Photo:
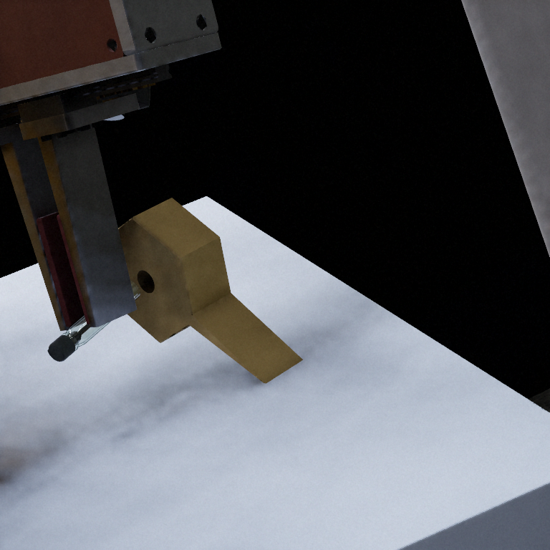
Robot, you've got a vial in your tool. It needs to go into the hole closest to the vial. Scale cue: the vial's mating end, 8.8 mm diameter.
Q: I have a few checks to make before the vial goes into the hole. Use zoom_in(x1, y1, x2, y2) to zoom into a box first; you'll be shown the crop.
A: zoom_in(90, 240, 190, 340)
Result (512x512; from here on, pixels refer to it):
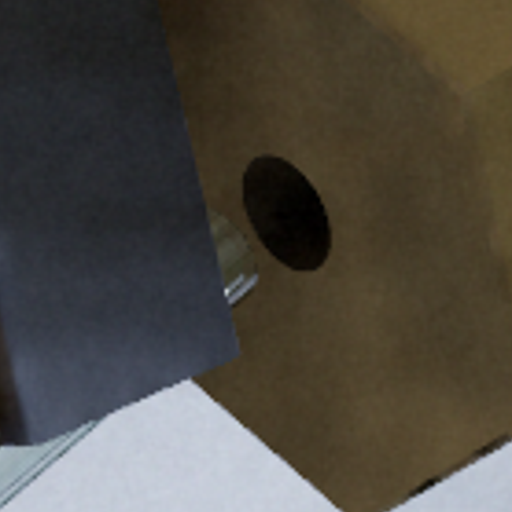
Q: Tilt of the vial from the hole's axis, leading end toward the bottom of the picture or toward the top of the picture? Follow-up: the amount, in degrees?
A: Up, 10 degrees
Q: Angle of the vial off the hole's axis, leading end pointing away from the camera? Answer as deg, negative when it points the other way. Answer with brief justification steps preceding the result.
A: If it were straight, the vial would be seen about 56° from end-on
It's seen about 51° from end-on
Its back end leans 56 - 51 = 5° nearer to the camera, so its leading end points further from the camera
=> 5
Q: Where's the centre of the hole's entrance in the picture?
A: (286, 213)
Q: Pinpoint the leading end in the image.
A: (214, 248)
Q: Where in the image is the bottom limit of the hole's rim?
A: (316, 269)
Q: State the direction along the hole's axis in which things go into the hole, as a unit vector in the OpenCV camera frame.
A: [0.67, -0.39, 0.63]
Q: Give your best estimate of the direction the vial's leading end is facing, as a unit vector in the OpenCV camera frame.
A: [0.52, -0.50, 0.69]
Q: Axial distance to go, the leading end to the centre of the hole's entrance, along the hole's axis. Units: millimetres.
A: 7.9 mm
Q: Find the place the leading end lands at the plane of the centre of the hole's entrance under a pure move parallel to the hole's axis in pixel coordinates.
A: (290, 208)
